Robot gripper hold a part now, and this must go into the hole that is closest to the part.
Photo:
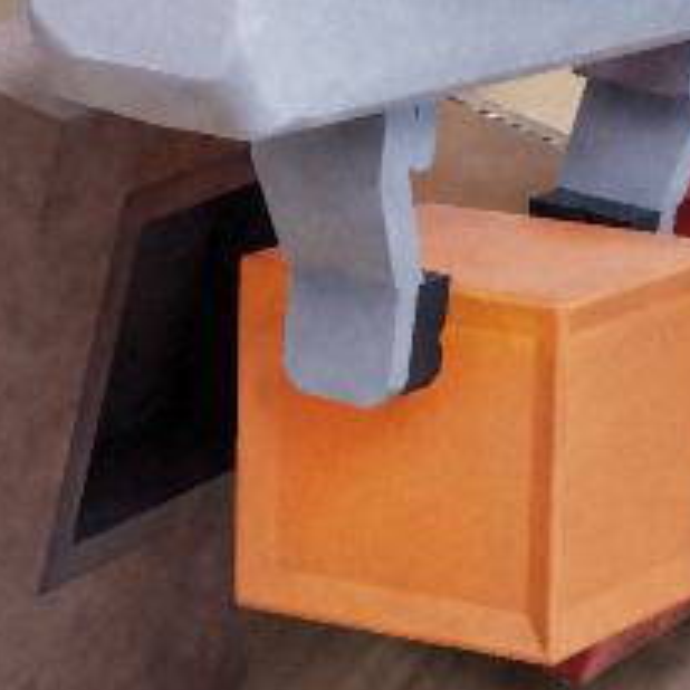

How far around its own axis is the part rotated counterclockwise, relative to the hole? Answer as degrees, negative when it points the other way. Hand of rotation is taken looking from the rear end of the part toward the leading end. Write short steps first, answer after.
Across its leading end, its midline runs from (327, 566) to (334, 227)
Matched to the hole, that would run from (333, 564) to (329, 228)
So it's rolled about 3° clockwise
Final answer: -3
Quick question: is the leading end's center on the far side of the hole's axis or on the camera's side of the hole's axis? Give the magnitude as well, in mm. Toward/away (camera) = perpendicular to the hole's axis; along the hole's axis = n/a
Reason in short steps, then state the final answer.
Leading end at (331, 398), hole at (205, 345)
Gap along the axis ≈ 23.1 mm
Pushed straight in, it lands at (206, 340)
Its miss has a component of 1.9 px towards the camera
Scale that way ≈ 2.86 px/mm
Offset = 1.9 / 2.86 = 0.7 mm
Final answer: Camera's side, 0.7 mm
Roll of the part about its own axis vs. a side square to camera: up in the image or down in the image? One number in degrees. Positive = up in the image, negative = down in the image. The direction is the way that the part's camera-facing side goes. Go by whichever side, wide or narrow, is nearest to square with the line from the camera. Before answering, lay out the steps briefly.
Across its leading end, its midline runs from (327, 566) to (334, 227)
Square to the camera, that would run from (303, 570) to (359, 226)
So it's rolled about 15° down in the image
Final answer: -15
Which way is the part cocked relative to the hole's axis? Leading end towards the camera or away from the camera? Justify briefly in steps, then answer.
If it were straight, the part would be seen about 66° from end-on
It's seen about 59° from end-on
Its rear end leans 66 - 59 = 7° towards the camera, so its leading end points away from the camera
Final answer: Away
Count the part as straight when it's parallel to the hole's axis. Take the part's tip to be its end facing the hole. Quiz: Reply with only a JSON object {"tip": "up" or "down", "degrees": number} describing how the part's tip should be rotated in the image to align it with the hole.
{"tip": "up", "degrees": 14}
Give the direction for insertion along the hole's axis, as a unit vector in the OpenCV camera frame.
[-0.83, -0.38, 0.40]
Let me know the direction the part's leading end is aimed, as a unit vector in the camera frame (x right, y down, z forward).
[-0.86, -0.13, 0.50]
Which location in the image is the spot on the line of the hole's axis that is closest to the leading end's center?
(330, 404)
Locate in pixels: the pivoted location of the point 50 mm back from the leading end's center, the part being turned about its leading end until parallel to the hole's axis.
(614, 530)
